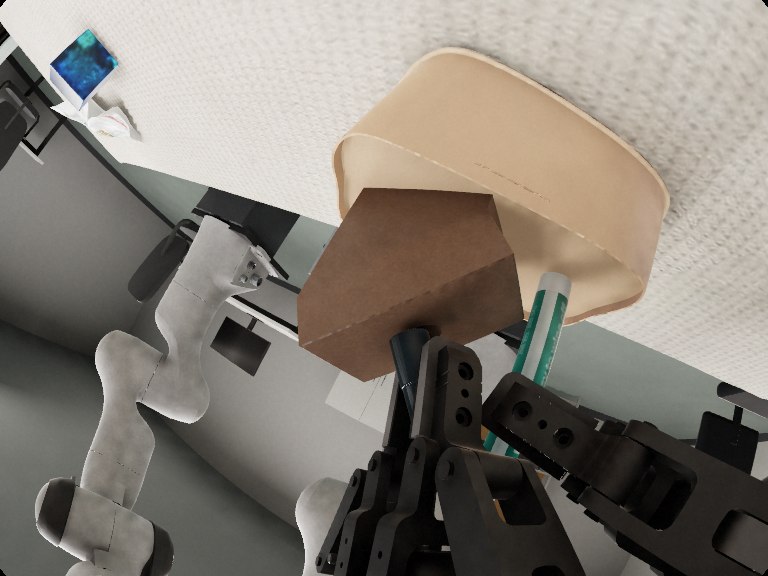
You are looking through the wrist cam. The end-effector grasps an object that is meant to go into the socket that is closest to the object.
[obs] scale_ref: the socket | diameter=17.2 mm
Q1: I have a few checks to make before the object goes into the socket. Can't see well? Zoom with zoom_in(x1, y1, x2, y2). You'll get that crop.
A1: zoom_in(350, 240, 490, 380)
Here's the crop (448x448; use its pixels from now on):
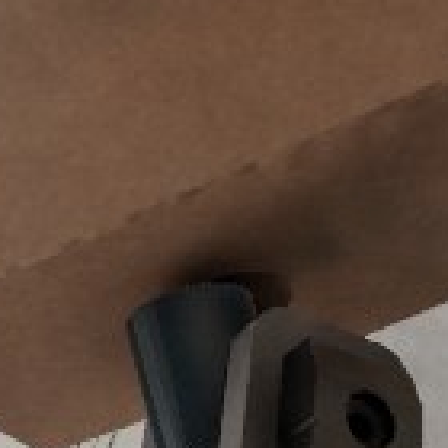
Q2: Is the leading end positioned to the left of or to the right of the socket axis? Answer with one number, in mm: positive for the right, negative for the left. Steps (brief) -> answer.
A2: Leading end at (187,311), socket at (230,307)
Gap along the axis ≈ 3.1 mm
Pushed straight in, it lands at (181,289)
Its miss has a component of 42.3 px to the left
Scale that way ≈ 7.87 px/mm
Offset = 42.3 / 7.87 = 5.4 mm
Final answer: -5.4
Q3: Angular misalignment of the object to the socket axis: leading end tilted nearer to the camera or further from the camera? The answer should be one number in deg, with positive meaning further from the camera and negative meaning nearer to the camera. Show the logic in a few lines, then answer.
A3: If it were straight, the object would be seen about 62° from end-on
It's seen about 69° from end-on
Its tail end leans 69 - 62 = 7° further from the camera, so its leading end points nearer to the camera
Final answer: -7
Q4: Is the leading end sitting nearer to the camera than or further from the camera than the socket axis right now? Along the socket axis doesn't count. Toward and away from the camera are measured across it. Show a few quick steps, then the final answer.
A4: Leading end at (187,311), socket at (230,307)
Gap along the axis ≈ 3.1 mm
Pushed straight in, it lands at (181,289)
Its miss has a component of 30.3 px nearer to the camera
Scale that way ≈ 3.68 px/mm
Offset = 30.3 / 3.68 = 8.2 mm
Final answer: Nearer
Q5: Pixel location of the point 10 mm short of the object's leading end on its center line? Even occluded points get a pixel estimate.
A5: (208,386)
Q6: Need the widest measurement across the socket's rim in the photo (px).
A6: 132
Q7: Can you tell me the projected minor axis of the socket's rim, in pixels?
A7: 60
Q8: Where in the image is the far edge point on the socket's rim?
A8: (237,335)
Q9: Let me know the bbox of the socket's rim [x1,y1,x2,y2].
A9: [166, 271, 294, 340]
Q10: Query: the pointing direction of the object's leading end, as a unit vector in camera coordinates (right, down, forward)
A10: [-0.22, -0.84, 0.50]
